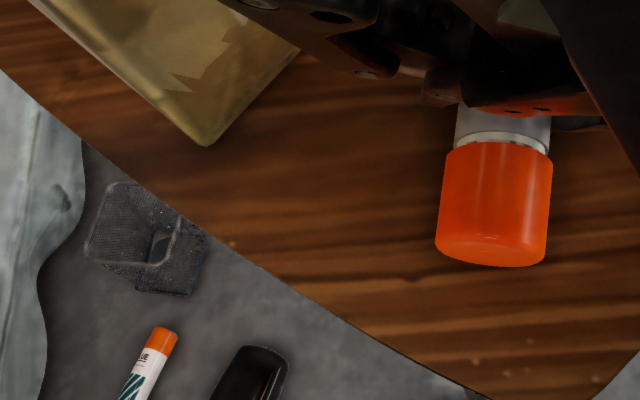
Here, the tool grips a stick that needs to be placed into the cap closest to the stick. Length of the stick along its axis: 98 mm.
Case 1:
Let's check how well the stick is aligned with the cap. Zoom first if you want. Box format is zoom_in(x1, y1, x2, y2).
zoom_in(420, 90, 600, 270)
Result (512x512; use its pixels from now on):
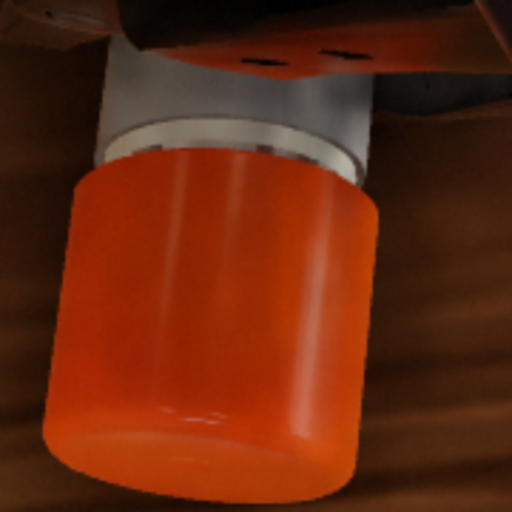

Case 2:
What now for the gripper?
It's lined up and straight, so slide it straight in.
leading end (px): [223, 202]
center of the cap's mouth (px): [222, 206]
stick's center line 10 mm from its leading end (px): [233, 104]
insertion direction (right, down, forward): [-0.18, 0.94, -0.28]
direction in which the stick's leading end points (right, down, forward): [-0.18, 0.94, -0.29]
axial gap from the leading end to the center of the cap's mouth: 0.4 mm
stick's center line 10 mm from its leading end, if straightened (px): [234, 104]
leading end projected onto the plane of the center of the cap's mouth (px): [223, 207]
